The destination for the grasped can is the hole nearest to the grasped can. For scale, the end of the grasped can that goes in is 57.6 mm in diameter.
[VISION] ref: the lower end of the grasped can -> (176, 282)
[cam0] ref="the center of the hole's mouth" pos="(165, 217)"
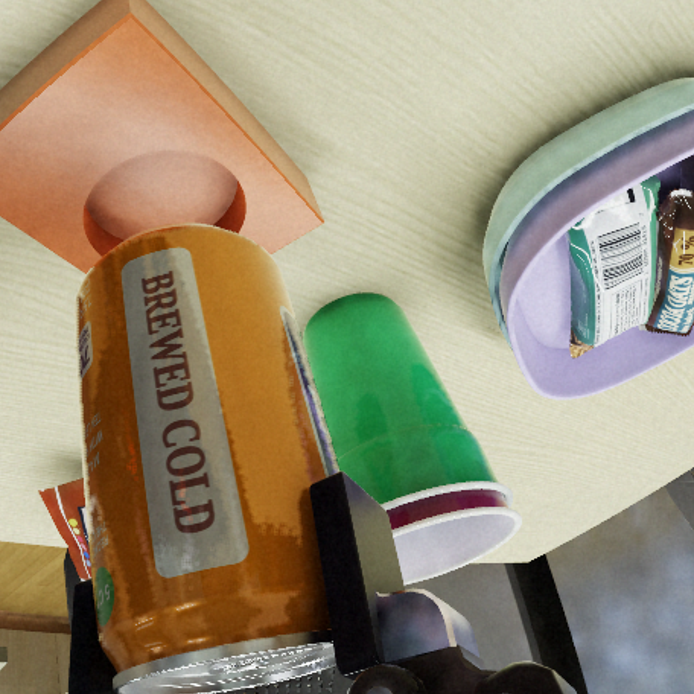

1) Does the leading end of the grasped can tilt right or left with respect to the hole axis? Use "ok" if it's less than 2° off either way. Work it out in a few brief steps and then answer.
Leading end at (176, 282)
50 mm back along its center line: (204, 439)
If it were straight, that would be at (200, 437)
The difference has a component of 2.8 px right
At about 4.25 px/mm, that's 2.8 / 4.25 = 0.7 mm
Its back end leans asin(0.7 / 50) = 1° that way, so its leading end points left
So: ok

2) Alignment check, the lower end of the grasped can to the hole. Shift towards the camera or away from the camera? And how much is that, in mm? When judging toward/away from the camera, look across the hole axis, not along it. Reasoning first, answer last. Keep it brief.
Leading end at (176, 282), hole at (165, 217)
Gap along the axis ≈ 52.5 mm
Pushed straight in, it lands at (158, 171)
Its miss has a component of 46.1 px towards the camera
Scale that way ≈ 2.22 px/mm
Offset = 46.1 / 2.22 = 20.8 mm
So: 20.8 mm away
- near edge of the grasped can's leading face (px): (166, 221)
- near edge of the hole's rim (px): (155, 151)
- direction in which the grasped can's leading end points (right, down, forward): [-0.16, -0.84, 0.53]
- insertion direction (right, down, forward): [-0.15, -0.82, 0.55]
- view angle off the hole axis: 41°
